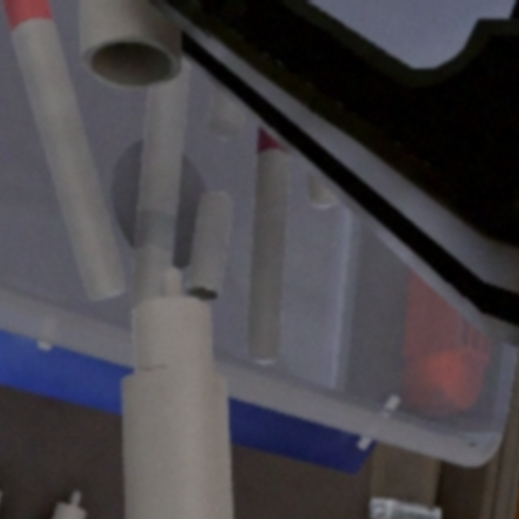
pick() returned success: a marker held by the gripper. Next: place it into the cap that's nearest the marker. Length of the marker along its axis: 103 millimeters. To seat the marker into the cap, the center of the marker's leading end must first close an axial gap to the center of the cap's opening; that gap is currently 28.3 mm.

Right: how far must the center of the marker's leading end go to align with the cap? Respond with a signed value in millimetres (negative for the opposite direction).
-4.9
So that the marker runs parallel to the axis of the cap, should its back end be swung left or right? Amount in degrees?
Left, 1 degree
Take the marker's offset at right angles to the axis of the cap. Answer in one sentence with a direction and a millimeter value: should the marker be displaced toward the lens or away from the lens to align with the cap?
It should be displaced 4.7 mm away from the lens.
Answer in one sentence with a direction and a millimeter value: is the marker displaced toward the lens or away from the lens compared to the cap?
It is displaced 4.7 mm toward the lens.
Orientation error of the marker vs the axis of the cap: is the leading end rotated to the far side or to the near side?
Far side
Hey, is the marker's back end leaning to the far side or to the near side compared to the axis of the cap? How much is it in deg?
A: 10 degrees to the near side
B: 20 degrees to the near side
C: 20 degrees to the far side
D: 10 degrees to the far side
A
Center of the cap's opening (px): [131, 64]
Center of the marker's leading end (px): [169, 266]
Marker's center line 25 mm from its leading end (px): [177, 451]
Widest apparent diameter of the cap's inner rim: 82 px
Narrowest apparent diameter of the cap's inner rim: 44 px
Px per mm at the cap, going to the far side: 4.0
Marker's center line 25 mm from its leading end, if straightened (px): [171, 455]
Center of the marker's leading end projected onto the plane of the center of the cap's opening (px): [168, 46]
